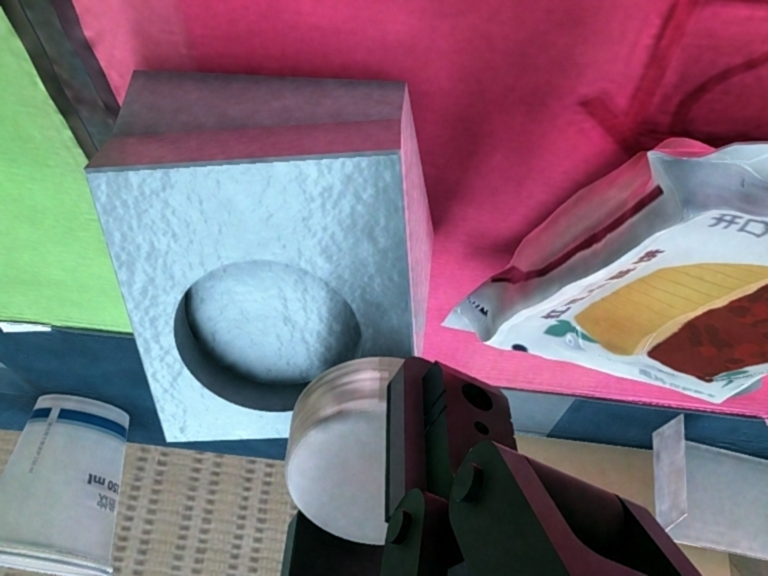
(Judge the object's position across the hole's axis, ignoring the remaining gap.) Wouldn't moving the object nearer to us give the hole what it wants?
Yes

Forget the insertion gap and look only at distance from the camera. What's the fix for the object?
Move it toward the camera.

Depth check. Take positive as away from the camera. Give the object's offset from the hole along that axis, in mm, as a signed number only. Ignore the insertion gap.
+12

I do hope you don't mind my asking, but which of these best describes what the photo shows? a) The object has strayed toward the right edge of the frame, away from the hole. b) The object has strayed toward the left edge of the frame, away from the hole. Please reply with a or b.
a

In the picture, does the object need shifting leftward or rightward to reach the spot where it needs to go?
It needs shifting leftward.
